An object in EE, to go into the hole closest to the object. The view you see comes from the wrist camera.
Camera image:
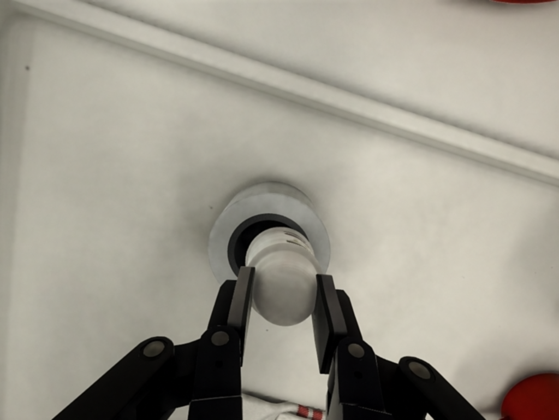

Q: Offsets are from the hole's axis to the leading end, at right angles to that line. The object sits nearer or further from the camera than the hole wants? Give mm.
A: Further, 3 mm.
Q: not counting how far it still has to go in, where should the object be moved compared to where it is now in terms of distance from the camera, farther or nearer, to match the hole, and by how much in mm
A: nearer, 3 mm
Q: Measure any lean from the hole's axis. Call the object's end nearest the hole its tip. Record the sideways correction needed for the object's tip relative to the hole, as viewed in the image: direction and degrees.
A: Right, 2°
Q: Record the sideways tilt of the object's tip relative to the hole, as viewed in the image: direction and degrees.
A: Left, 2°
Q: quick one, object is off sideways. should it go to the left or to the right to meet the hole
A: to the left
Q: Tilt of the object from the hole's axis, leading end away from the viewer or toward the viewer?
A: Away
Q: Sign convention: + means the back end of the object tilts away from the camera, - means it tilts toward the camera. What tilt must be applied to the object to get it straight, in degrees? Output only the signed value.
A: +12
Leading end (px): [280, 261]
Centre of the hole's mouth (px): [269, 253]
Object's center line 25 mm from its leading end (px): [281, 270]
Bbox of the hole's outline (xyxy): [234, 220, 303, 285]
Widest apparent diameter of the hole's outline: 70 px
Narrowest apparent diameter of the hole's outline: 65 px
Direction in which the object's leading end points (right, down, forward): [-0.04, -0.04, 1.00]
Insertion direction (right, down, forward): [0.00, -0.25, 0.97]
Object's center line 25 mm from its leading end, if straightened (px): [280, 279]
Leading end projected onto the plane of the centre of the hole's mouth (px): [280, 258]
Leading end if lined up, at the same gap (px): [268, 256]
